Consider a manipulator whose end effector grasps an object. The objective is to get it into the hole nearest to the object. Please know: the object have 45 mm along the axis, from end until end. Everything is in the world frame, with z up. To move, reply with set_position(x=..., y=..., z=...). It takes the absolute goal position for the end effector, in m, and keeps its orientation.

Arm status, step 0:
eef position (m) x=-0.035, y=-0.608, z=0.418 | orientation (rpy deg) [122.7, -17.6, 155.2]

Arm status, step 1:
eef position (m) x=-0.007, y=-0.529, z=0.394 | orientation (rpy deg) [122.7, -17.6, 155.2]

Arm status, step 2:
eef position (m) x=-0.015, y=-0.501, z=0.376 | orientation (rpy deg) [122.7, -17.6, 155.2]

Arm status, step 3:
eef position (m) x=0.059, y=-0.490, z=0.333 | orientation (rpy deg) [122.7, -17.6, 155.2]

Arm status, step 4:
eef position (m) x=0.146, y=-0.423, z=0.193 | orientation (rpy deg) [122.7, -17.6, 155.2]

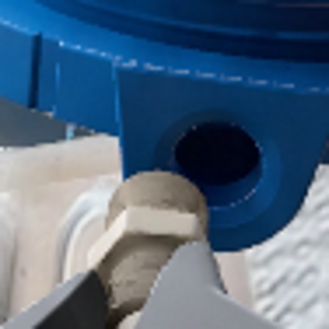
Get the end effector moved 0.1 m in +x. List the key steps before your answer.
Now at x=0.146, y=-0.423, z=0.193
Move by x=0.100, y=0.000, z=0.000
x: 0.146 + 0.100 = 0.246
y: -0.423 + 0.000 = -0.423
z: 0.193 + 0.000 = 0.193
Answer: set_position(x=0.246, y=-0.423, z=0.193)
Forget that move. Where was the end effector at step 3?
x=0.059, y=-0.490, z=0.333
